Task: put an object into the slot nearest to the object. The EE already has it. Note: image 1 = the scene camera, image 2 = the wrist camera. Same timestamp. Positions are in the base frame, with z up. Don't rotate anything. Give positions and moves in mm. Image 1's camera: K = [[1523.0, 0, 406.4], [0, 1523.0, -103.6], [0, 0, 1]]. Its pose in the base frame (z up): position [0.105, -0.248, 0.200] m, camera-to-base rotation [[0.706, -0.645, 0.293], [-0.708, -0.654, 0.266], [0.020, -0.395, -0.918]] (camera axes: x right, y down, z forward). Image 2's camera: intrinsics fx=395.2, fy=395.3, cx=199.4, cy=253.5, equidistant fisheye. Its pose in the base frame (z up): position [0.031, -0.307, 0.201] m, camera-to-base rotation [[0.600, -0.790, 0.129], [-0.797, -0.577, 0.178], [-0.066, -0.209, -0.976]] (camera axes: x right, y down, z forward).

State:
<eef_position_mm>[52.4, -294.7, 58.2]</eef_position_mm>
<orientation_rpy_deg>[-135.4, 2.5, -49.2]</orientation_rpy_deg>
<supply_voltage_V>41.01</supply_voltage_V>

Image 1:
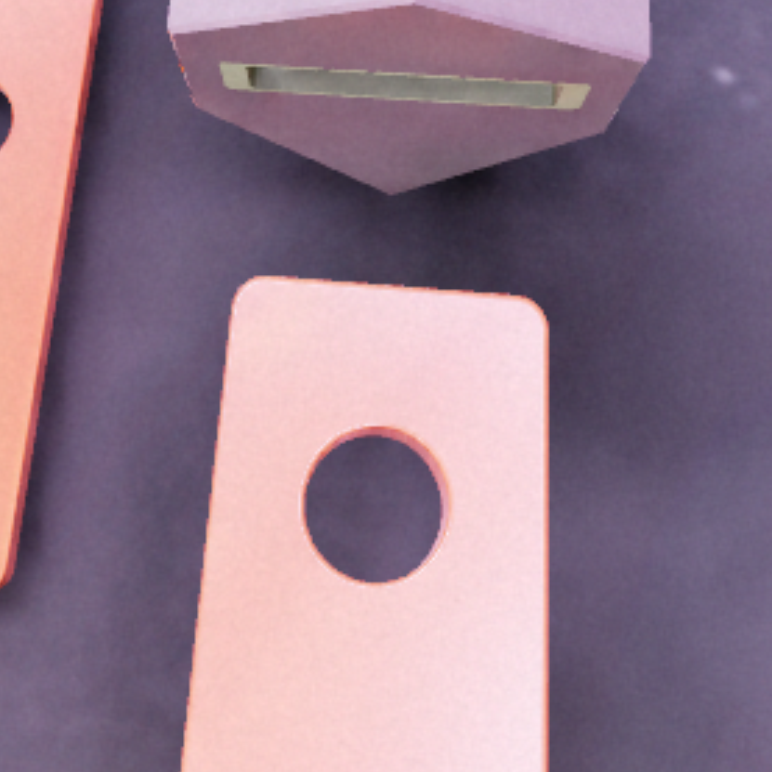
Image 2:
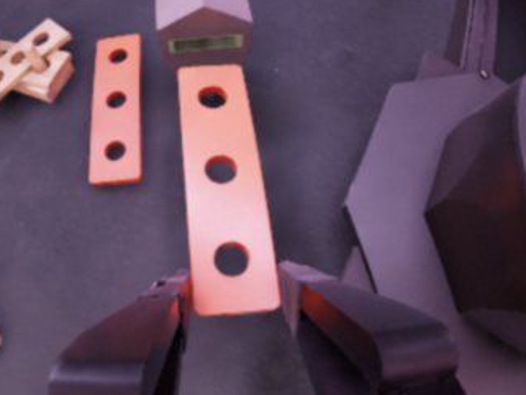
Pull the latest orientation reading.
[-135.4, 2.5, -49.2]
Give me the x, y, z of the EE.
[52.4, -294.7, 58.2]
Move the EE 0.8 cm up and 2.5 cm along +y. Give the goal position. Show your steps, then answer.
Now at [52.4, -294.7, 58.2]
Move by [0.0, 25.0, 8.0]
x: 52.4 + 0.0 = 52.4
y: -294.7 + 25.0 = -269.7
z: 58.2 + 8.0 = 66.2
Answer: [52.4, -269.7, 66.2]
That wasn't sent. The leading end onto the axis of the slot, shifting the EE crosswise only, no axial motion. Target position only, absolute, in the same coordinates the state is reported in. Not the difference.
[52.6, -294.9, 54.1]
